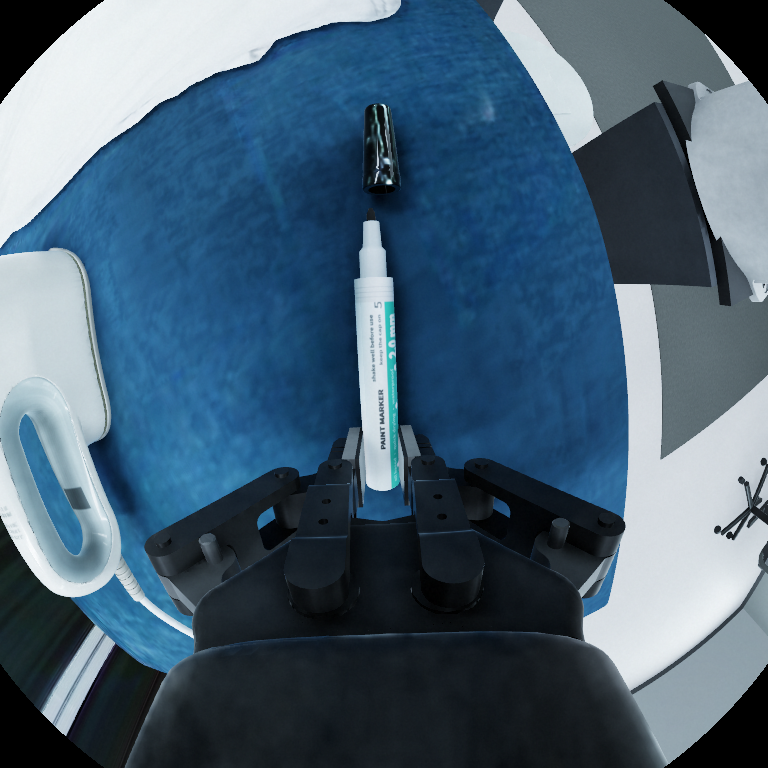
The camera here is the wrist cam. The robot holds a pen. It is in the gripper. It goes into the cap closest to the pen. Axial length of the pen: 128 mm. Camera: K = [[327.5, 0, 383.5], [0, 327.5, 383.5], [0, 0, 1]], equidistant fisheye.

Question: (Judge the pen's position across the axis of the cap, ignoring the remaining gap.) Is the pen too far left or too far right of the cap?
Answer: left
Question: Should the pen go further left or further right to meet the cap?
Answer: right
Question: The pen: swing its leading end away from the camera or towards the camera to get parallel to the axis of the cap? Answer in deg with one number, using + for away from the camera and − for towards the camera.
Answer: -1.2
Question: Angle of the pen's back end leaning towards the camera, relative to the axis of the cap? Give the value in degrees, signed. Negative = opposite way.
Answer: 1.2
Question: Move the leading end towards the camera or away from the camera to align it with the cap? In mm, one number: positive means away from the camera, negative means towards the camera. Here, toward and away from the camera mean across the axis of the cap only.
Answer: -2
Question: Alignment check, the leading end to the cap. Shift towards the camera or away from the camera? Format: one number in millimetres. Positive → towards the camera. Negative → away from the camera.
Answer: 2
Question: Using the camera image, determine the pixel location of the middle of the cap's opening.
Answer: [381, 189]
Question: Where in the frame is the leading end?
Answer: [370, 208]
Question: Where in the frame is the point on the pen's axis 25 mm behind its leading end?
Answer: [373, 263]
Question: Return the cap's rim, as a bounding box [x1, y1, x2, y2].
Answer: [368, 185, 395, 193]
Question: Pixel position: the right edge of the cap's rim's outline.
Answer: [395, 189]
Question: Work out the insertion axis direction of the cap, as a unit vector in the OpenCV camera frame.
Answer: [-0.05, -0.97, -0.25]
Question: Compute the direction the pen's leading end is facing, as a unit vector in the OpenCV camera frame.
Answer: [-0.04, -0.97, -0.23]
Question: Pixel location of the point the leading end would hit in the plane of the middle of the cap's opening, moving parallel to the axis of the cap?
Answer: [369, 191]
